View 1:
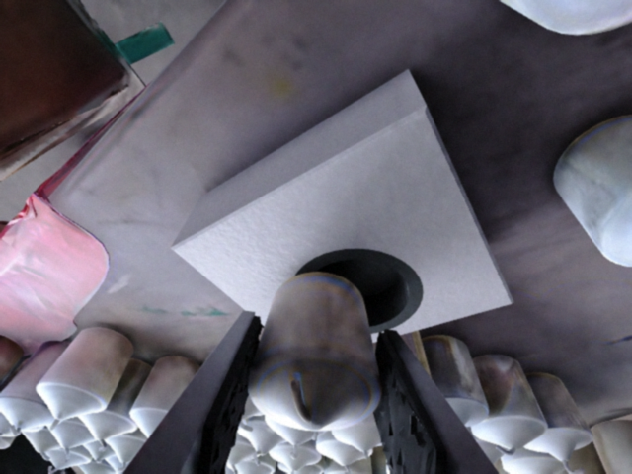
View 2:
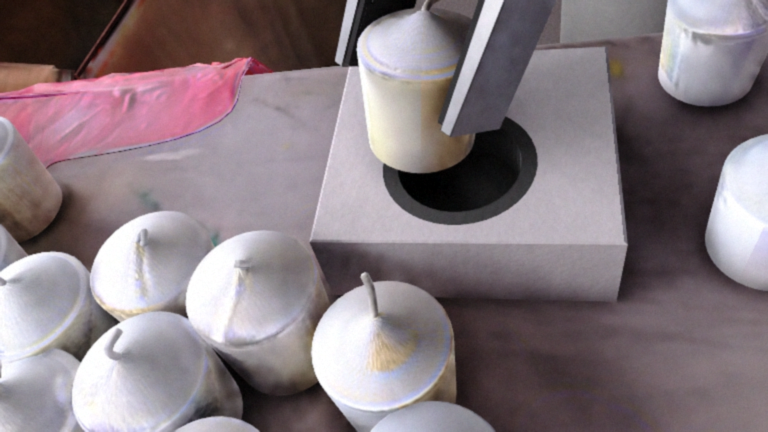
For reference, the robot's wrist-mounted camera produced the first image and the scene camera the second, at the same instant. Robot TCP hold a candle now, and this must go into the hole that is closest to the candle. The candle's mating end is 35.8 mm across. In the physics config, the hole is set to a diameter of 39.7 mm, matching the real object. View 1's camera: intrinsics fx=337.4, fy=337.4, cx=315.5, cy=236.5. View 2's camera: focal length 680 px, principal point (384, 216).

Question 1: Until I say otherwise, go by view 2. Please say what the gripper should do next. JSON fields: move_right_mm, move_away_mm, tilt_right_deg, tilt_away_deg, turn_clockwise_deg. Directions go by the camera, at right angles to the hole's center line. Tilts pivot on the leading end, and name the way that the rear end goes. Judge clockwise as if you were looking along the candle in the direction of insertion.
{"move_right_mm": 10.8, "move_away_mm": -8.6, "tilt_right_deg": -7, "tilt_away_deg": -5, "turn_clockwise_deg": 0}
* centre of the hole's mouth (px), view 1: (355, 296)
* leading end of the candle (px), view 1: (318, 304)
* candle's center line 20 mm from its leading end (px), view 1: (316, 347)
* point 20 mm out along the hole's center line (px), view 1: (356, 343)
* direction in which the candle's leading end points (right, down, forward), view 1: [0.05, -0.53, 0.85]
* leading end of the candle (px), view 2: (421, 141)
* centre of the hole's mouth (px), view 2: (458, 162)
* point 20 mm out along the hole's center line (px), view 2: (453, 118)
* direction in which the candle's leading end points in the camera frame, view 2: [0.05, 0.68, 0.73]
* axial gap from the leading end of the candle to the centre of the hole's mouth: 3.6 mm
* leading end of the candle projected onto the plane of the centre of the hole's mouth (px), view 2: (422, 148)
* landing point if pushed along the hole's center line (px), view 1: (319, 297)

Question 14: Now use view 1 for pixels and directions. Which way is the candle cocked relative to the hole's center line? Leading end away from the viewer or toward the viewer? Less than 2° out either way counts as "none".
away
